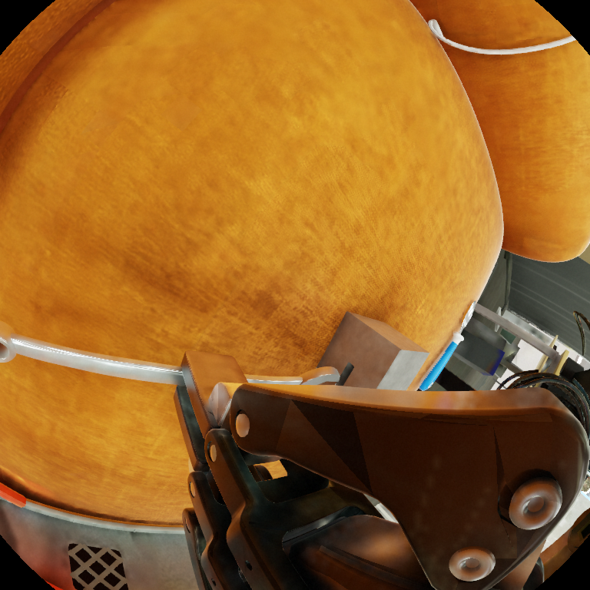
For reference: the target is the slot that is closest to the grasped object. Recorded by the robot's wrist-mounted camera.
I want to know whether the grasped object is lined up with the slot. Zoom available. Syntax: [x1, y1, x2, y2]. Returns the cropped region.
[170, 290, 350, 470]
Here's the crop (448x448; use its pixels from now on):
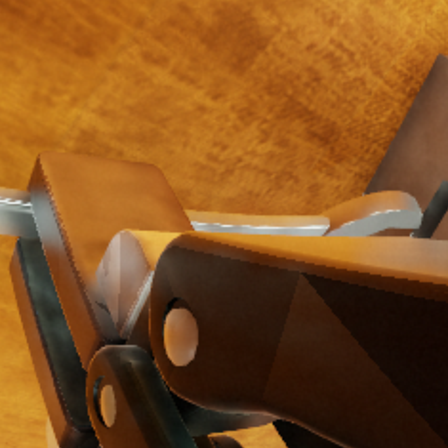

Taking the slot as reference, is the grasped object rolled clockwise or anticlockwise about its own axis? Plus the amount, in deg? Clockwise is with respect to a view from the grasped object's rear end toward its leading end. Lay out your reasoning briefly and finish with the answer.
Across its leading end, its midline runs from (394, 224) to (402, 242)
Matched to the slot, that would run from (392, 227) to (404, 239)
So it's rolled about 22° clockwise
So: 22° clockwise

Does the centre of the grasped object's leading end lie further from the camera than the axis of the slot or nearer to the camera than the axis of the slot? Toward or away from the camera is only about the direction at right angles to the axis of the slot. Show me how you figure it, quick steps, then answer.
Leading end at (398, 233), slot at (422, 232)
Gap along the axis ≈ 13.9 mm
Pushed straight in, it lands at (435, 231)
Its miss has a component of 12.4 px nearer to the camera
Scale that way ≈ 3.12 px/mm
Offset = 12.4 / 3.12 = 4.0 mm
So: nearer

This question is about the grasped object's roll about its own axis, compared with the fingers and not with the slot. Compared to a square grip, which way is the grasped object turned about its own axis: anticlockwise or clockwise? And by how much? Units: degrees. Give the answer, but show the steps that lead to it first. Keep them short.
Across its leading end, its midline runs from (394, 224) to (402, 242)
Square in the fingers, that would run from (392, 226) to (404, 239)
So it's rolled about 21° clockwise
So: 21° clockwise

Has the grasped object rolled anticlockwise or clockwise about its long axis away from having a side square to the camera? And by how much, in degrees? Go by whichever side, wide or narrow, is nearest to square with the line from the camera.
29° anticlockwise

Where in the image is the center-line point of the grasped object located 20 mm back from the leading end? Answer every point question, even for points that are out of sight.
(336, 233)

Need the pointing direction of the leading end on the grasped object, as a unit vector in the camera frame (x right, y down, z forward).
[0.75, 0.23, 0.62]

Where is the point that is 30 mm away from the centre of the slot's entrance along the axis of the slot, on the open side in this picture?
(336, 234)

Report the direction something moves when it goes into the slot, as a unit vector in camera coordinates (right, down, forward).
[0.75, 0.22, 0.62]

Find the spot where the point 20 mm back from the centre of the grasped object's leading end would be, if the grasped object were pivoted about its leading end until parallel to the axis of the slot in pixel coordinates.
(335, 234)
